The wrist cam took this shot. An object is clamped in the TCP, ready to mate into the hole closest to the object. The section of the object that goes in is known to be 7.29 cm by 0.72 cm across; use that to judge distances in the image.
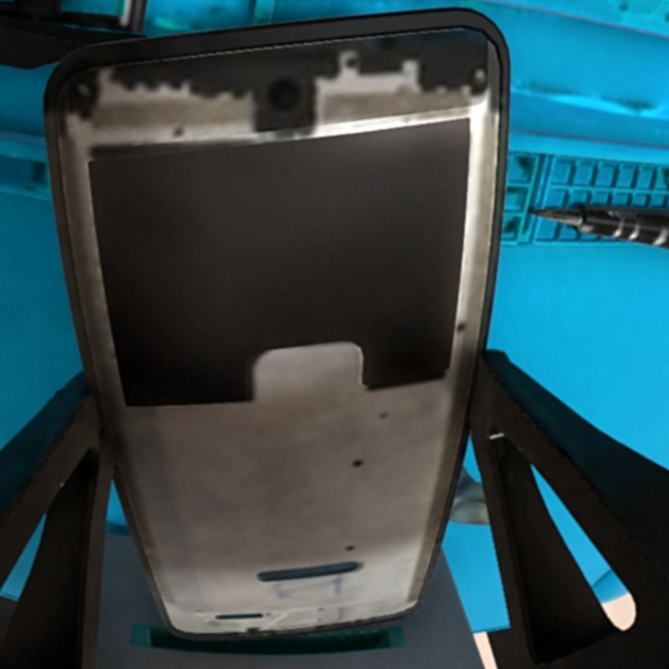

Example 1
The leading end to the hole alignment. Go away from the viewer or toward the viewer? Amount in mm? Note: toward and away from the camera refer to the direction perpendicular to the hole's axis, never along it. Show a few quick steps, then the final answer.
Leading end at [295, 627], hole at [270, 644]
Gap along the axis ≈ 9.7 mm
Pushed straight in, it lands at [291, 638]
Its miss has a component of 11.2 px away from the viewer
Scale that way ≈ 2.58 px/mm
Offset = 11.2 / 2.58 = 4.3 mm
Answer: 4.3 mm toward
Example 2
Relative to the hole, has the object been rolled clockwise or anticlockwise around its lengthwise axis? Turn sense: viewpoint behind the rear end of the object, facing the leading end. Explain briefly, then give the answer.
Across its leading end, its midline runs from [186, 631] to [403, 610]
Matched to the hole, that would run from [186, 629] to [403, 613]
So it's rolled about 2° anticlockwise
Answer: anticlockwise
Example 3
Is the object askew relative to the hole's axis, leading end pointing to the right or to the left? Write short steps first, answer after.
Leading end at [295, 627]
50 mm back along its center line: [290, 548]
If it were straight, that would be at [324, 550]
The difference has a component of 33.3 px to the left
At about 4.24 px/mm, that's 33.3 / 4.24 = 7.9 mm
Its rear end leans asin(7.9 / 50) = 9° that way, so its leading end points to the right
Answer: right
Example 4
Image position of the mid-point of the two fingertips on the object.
[290, 392]
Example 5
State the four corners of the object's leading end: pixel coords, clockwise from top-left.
[186, 622], [400, 602], [405, 619], [185, 640]
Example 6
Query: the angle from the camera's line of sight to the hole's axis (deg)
23
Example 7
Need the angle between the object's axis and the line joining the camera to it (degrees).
25
